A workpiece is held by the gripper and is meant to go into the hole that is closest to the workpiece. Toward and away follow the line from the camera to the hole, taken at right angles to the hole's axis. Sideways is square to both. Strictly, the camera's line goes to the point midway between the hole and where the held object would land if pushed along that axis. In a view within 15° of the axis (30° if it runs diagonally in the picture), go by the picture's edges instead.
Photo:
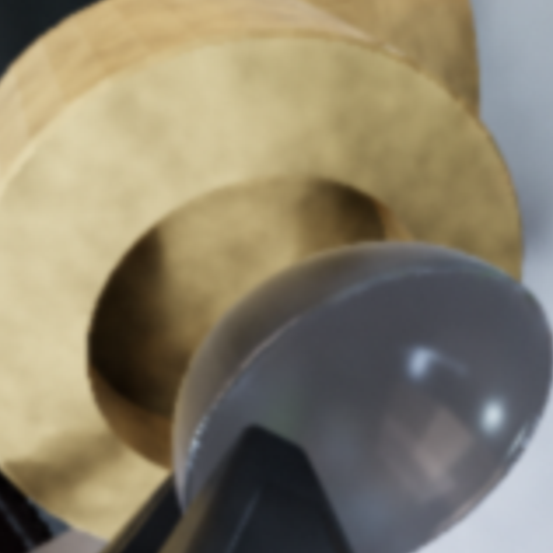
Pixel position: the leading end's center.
(298, 335)
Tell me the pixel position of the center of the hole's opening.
(270, 347)
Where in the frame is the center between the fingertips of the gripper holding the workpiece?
(233, 460)
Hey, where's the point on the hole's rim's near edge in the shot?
(177, 203)
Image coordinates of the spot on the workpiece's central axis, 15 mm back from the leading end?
(343, 396)
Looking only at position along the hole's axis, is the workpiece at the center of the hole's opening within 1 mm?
yes
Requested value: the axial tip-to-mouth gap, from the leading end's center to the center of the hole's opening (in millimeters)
1 mm
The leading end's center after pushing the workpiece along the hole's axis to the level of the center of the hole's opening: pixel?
(296, 333)
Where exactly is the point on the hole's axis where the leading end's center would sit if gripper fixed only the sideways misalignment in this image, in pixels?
(272, 349)
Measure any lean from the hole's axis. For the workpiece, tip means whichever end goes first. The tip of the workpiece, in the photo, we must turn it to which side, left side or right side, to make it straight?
right
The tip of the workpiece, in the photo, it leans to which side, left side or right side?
left
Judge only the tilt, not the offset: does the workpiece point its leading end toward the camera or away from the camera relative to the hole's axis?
toward
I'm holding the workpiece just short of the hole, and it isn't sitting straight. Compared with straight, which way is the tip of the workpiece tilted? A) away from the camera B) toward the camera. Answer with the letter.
B
